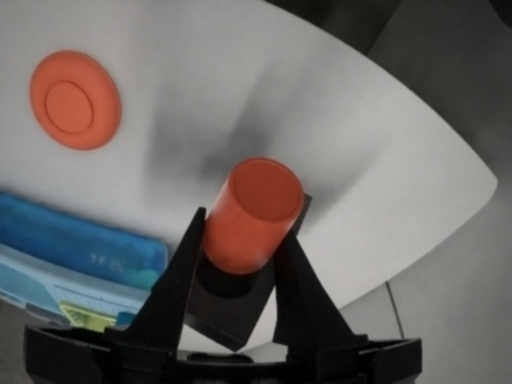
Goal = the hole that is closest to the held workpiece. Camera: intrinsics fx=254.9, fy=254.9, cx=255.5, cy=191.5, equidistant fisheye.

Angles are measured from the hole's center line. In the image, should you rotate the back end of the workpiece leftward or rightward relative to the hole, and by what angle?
Leftward, 4°

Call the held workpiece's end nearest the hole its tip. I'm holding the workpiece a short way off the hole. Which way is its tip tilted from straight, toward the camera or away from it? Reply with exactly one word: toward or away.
away

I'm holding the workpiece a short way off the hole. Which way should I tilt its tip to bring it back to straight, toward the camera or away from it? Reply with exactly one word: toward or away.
toward

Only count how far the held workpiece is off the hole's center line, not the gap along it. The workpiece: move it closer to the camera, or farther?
Closer
